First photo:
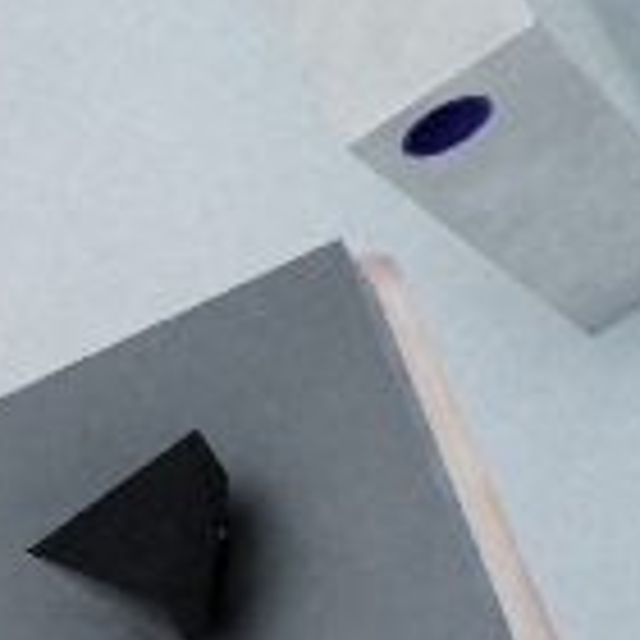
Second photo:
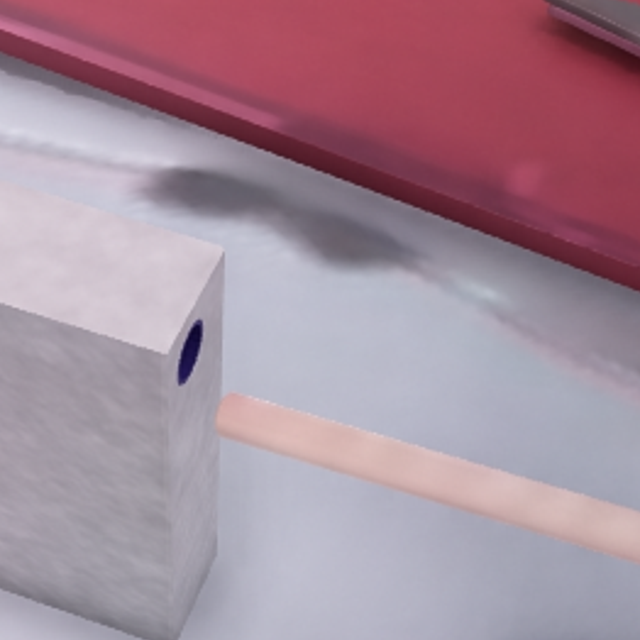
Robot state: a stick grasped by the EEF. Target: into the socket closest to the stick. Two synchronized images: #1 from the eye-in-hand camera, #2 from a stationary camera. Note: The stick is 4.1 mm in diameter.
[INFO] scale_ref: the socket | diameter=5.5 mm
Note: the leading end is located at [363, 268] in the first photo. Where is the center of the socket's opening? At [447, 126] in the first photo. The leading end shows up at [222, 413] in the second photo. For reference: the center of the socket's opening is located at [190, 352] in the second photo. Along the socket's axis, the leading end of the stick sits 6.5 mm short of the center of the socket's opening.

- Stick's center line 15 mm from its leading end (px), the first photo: [449, 470]
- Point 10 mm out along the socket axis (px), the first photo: [520, 256]
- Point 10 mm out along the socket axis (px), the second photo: [289, 383]
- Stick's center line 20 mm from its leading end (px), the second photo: [436, 477]
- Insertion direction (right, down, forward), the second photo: [-0.95, -0.30, 0.08]
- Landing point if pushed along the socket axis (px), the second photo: [153, 391]
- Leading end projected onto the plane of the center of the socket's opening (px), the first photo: [314, 182]
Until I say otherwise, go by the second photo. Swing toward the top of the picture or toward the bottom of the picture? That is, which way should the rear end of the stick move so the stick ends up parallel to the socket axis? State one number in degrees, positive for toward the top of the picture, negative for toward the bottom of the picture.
-1
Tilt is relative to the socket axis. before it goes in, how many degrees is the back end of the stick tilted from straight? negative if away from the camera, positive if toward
+8°
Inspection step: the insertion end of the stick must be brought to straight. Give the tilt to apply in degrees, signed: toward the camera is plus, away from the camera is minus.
8°
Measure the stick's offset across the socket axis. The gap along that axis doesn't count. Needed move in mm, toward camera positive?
-8.3 mm
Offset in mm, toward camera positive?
8.3 mm
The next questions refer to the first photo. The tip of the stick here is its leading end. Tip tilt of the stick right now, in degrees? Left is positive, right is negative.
-5°
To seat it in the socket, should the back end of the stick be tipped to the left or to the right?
right
